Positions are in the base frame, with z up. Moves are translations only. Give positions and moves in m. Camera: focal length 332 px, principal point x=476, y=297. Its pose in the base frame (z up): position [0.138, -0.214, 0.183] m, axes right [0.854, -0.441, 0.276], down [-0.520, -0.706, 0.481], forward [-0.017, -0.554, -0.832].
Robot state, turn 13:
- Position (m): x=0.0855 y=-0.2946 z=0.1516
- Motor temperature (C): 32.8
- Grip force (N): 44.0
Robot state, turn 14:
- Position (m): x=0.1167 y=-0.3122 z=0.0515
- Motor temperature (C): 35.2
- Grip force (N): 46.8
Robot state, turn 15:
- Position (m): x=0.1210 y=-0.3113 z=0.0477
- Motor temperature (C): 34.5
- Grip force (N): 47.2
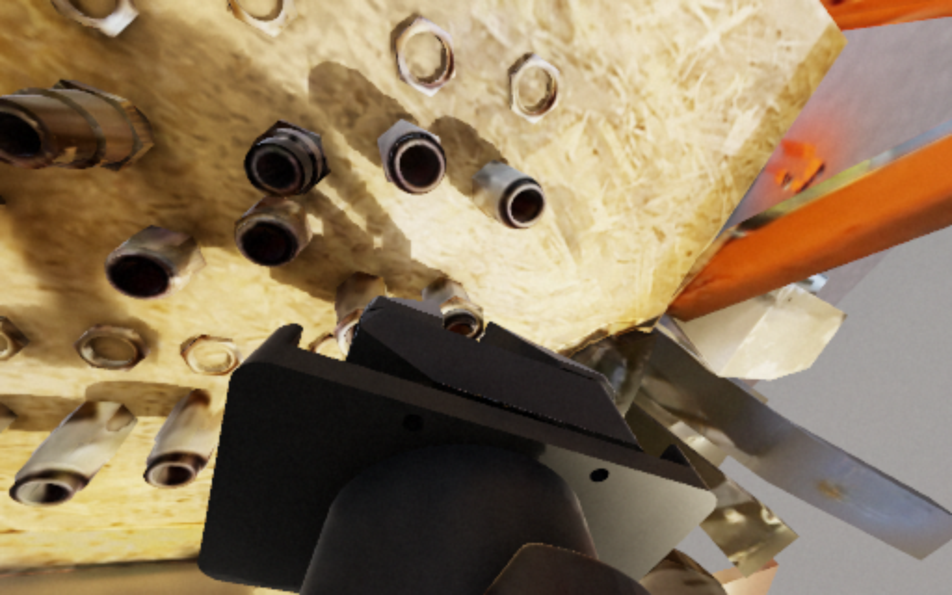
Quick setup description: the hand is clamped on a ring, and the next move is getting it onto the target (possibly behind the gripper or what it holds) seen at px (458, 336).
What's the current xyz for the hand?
x=0.1210 y=-0.3113 z=0.0477
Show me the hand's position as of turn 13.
x=0.0855 y=-0.2946 z=0.1516
